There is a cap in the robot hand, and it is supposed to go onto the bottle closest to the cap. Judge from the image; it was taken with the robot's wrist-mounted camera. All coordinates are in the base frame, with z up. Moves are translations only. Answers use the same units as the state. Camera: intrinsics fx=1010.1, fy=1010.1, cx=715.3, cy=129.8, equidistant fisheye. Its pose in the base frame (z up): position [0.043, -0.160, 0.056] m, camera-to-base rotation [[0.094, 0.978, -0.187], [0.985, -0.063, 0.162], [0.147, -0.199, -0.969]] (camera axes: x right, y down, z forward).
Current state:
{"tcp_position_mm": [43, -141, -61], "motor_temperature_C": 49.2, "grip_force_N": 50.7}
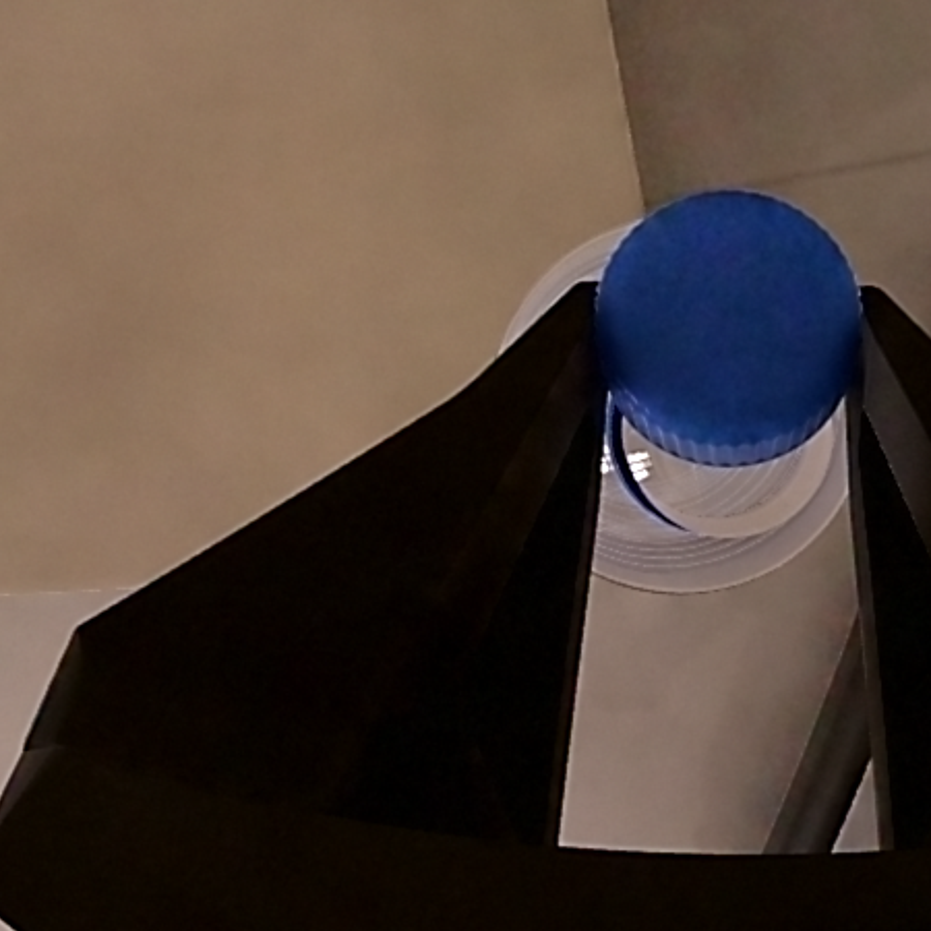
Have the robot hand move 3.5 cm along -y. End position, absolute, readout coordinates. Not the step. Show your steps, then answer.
Now at [43, -141, -61]
Move by [0, -35, 0]
x: 43 + 0 = 43
y: -141 - 35 = -176
z: -61 + 0 = -61
So: [43, -176, -61]
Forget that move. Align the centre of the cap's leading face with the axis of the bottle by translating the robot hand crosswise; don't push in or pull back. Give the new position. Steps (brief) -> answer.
Now at [43, -141, -61]
Move by [12, 1, 0]
x: 43 + 12 = 55
y: -141 + 1 = -140
z: -61 + 0 = -61
So: [55, -140, -61]
